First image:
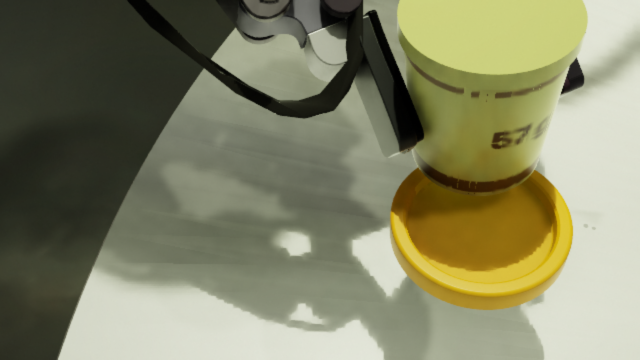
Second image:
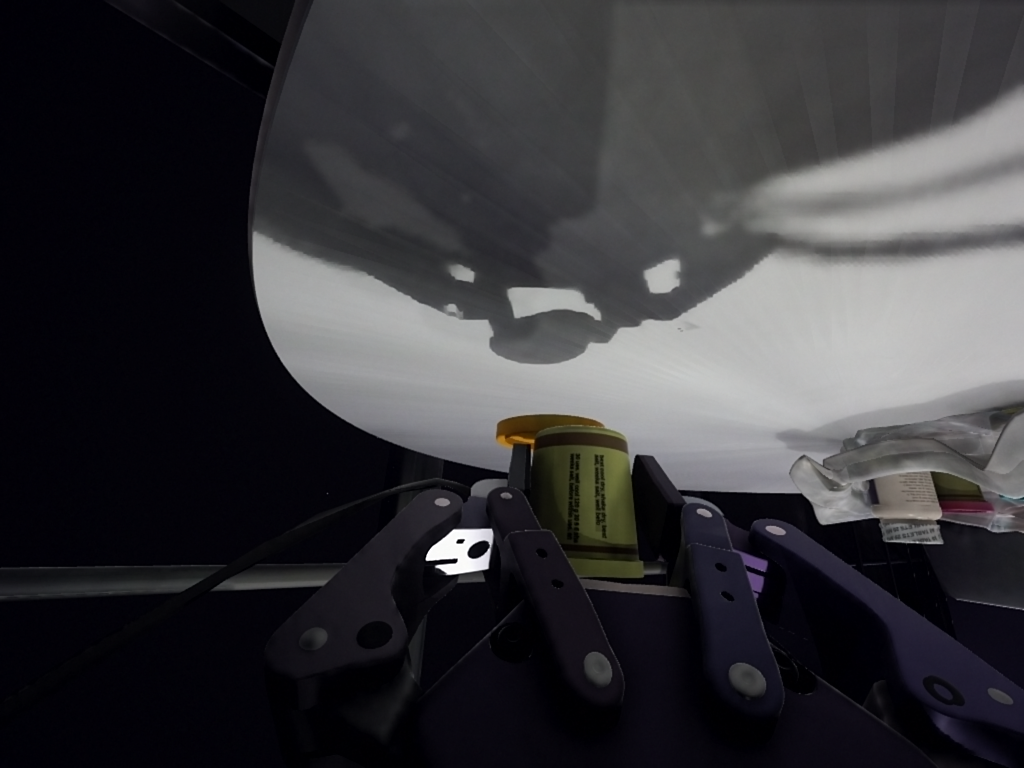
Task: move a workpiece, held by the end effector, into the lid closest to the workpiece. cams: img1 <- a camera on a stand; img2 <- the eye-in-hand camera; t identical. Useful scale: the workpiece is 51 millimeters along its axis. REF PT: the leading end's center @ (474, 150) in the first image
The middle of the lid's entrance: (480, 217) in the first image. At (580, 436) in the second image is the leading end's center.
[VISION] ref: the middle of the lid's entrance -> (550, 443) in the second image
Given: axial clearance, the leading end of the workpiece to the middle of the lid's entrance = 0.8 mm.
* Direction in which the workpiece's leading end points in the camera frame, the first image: [0.07, 0.65, 0.76]
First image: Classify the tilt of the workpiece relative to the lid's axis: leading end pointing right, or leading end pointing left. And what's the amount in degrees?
2° right
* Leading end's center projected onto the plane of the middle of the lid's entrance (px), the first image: (474, 152)
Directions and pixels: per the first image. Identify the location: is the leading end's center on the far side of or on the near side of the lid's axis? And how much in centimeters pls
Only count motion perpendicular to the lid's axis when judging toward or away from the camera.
2.38 cm to the far side
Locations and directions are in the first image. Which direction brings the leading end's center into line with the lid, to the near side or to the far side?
Near side
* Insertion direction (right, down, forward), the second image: [0.05, -0.94, 0.33]
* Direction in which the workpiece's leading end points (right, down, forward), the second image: [0.07, -0.93, 0.36]
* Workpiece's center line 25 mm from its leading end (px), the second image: (579, 498)
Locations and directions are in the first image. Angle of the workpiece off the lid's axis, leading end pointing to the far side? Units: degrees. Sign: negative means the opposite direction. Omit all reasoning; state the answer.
-1
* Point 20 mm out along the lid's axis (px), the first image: (489, 171)
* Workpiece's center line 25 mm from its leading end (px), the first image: (481, 88)
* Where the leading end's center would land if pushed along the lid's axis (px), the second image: (580, 434)
